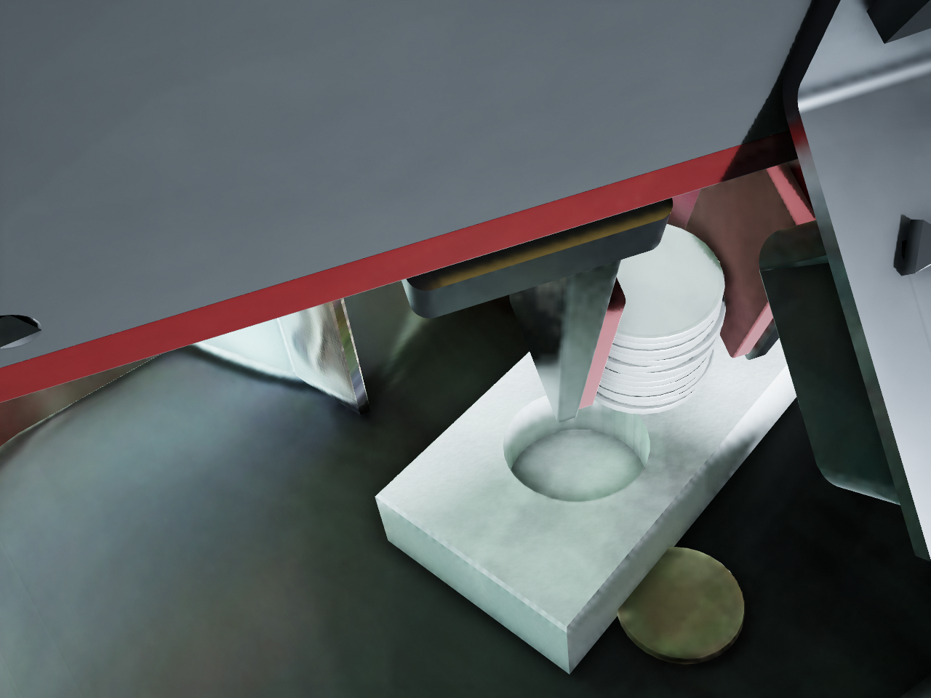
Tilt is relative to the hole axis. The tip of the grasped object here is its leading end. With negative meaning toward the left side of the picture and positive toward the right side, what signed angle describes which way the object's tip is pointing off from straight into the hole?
-2.3°
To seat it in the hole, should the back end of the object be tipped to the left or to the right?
left
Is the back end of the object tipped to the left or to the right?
right
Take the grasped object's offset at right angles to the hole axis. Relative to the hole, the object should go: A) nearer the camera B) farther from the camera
A
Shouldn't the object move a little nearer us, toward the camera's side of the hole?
Yes
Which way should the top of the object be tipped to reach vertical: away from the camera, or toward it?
away
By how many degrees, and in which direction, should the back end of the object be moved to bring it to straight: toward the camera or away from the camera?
8.1°, away from the camera
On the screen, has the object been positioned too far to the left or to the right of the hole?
It has been positioned too far to the right.
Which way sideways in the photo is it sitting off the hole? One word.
right
